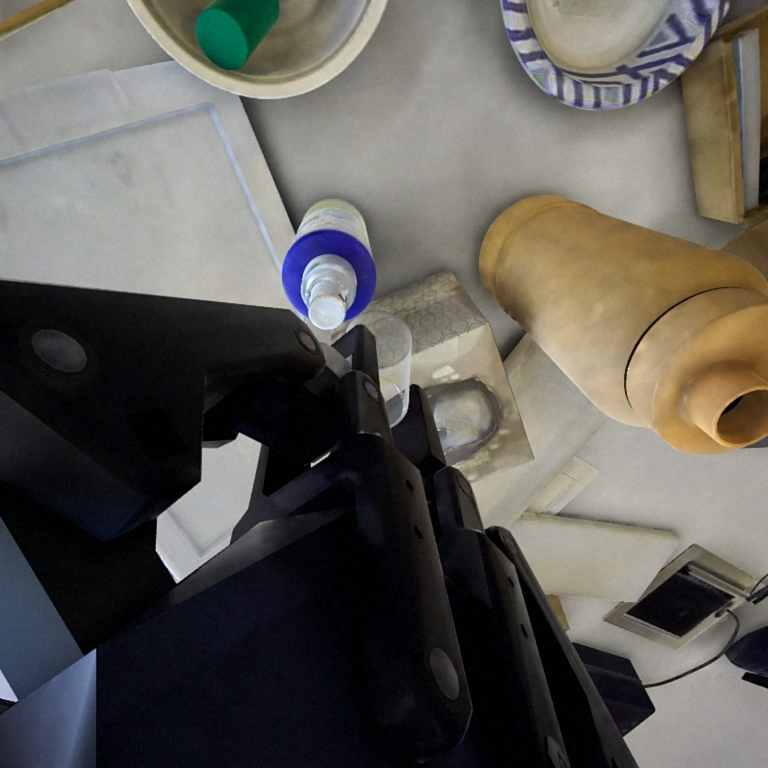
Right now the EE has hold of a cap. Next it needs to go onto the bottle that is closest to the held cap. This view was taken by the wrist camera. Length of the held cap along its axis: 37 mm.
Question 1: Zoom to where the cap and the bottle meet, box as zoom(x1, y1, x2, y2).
zoom(250, 190, 470, 410)
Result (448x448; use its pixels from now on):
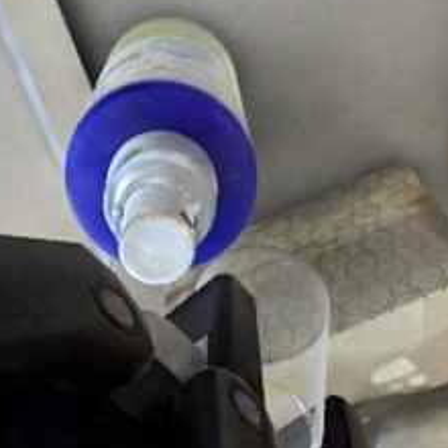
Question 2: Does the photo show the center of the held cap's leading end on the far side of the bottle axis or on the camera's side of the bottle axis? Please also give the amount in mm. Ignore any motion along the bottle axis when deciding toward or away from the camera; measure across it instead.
Camera's side, 5 mm
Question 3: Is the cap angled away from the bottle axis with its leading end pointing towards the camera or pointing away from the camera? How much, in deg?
Towards, 7°
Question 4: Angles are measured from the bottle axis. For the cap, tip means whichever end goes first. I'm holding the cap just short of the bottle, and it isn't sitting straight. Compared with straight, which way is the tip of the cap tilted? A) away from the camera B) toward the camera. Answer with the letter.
B
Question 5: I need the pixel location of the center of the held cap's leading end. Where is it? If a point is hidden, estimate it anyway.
(261, 306)
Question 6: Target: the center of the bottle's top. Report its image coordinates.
(156, 250)
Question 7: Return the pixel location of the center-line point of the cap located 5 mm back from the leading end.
(259, 321)
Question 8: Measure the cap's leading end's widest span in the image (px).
136 px
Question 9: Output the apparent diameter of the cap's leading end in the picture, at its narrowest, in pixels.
118 px
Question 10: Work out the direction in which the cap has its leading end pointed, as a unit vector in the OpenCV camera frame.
[0.05, -0.57, 0.82]
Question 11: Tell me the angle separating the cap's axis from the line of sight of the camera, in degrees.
30°
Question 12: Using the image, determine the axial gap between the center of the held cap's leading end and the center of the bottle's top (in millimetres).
45 mm
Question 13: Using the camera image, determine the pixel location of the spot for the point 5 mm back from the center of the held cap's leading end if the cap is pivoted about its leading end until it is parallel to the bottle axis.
(263, 318)
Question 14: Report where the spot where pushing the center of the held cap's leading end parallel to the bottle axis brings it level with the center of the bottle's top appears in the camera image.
(246, 224)
